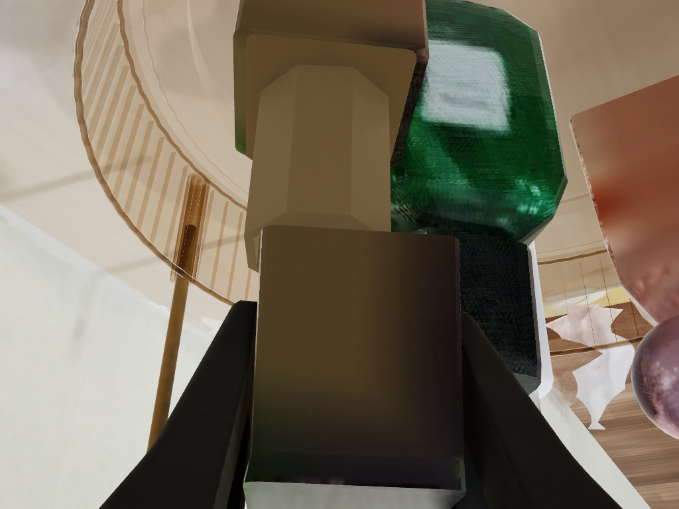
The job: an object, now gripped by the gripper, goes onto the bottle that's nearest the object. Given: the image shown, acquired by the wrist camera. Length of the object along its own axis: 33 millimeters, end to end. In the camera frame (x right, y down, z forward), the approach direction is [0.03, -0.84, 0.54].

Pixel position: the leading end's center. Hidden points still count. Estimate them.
[352, 282]
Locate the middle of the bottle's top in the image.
[317, 254]
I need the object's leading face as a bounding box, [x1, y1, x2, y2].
[260, 223, 462, 327]
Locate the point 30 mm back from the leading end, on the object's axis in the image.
[348, 480]
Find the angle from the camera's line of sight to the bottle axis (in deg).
57.6°
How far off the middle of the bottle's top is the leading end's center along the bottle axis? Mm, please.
3.1 mm
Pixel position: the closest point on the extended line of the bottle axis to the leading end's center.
[316, 272]
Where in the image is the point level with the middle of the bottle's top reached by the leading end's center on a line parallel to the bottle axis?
[352, 265]
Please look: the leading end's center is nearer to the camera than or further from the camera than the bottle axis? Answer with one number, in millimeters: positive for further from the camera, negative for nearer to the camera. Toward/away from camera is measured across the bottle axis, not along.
+2.7
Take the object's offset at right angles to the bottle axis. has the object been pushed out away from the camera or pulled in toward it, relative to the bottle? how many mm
pushed out away from the camera, 2.7 mm
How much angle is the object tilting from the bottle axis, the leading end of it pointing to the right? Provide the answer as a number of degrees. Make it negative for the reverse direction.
-0.1
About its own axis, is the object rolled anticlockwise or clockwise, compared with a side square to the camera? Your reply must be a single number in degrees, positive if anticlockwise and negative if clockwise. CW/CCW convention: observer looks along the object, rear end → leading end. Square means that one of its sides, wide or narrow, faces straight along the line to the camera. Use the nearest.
-4.6
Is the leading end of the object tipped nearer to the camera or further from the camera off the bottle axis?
nearer
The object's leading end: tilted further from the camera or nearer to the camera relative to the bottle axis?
nearer
